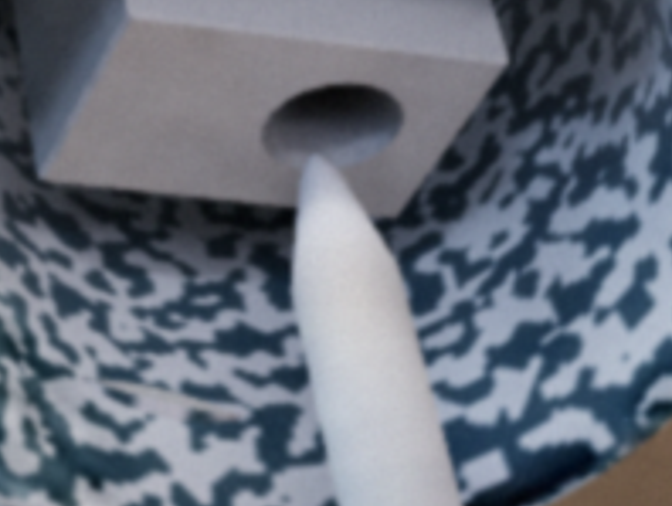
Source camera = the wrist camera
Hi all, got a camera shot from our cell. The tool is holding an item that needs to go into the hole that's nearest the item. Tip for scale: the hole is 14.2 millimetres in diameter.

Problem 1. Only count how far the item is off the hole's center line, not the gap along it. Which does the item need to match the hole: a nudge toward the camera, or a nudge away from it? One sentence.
It needs a nudge toward the camera.
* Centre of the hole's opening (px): (332, 127)
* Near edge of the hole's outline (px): (322, 86)
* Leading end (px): (315, 158)
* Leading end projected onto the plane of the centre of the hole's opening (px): (313, 149)

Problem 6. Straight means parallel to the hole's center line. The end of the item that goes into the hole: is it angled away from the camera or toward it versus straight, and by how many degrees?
Away from the camera, 6°
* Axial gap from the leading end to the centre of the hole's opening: 1.1 mm
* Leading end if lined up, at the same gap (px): (334, 136)
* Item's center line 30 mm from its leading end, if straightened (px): (375, 420)
